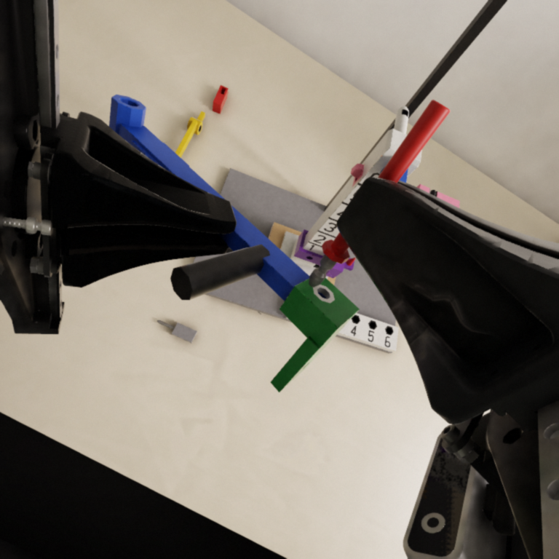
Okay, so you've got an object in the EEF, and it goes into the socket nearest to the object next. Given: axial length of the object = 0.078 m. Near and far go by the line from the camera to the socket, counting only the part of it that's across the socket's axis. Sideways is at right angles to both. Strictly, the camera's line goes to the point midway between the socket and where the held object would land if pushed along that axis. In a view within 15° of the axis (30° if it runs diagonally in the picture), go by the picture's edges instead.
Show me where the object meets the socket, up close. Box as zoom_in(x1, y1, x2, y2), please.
zoom_in(260, 210, 360, 310)
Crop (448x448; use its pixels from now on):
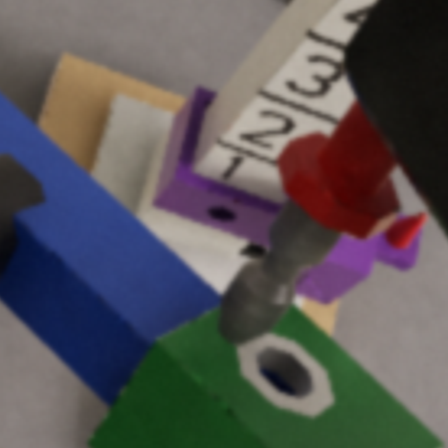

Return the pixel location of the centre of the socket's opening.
(284, 373)

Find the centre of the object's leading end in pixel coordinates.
(230, 335)

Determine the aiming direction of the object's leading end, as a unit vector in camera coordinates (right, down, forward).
[-0.43, 0.69, 0.59]

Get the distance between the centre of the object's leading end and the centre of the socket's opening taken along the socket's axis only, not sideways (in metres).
0.0030 m

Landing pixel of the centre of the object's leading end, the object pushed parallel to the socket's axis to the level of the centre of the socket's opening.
(216, 355)

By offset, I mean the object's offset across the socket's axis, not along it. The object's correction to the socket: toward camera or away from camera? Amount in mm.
Away from camera, 4.9 mm.

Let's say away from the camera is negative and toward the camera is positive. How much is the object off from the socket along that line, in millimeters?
+4.9 mm

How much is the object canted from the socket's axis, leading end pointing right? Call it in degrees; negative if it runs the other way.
0
